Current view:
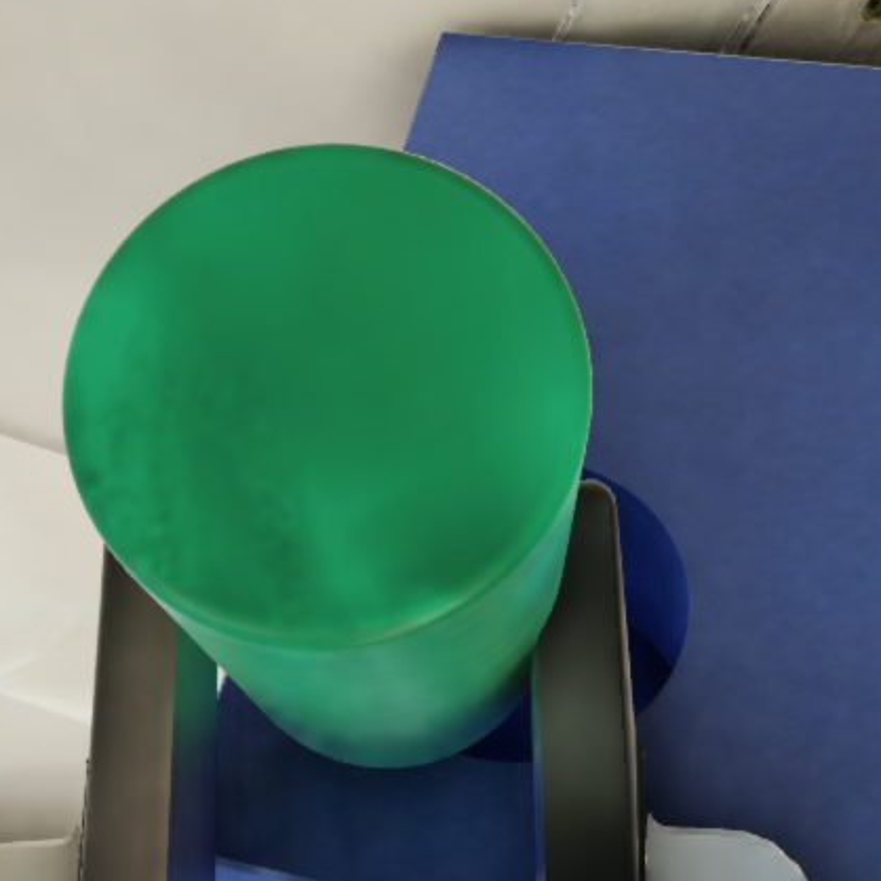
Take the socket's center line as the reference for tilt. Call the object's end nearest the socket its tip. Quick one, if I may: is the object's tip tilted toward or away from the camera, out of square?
Away
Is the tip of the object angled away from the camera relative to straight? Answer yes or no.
yes
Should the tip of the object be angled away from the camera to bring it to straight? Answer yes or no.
no
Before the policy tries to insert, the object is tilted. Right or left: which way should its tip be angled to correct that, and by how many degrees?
Right, 2 degrees
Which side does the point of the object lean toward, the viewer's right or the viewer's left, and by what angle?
The viewer's left, 2°
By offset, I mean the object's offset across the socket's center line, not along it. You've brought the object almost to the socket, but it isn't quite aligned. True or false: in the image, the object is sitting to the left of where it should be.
True
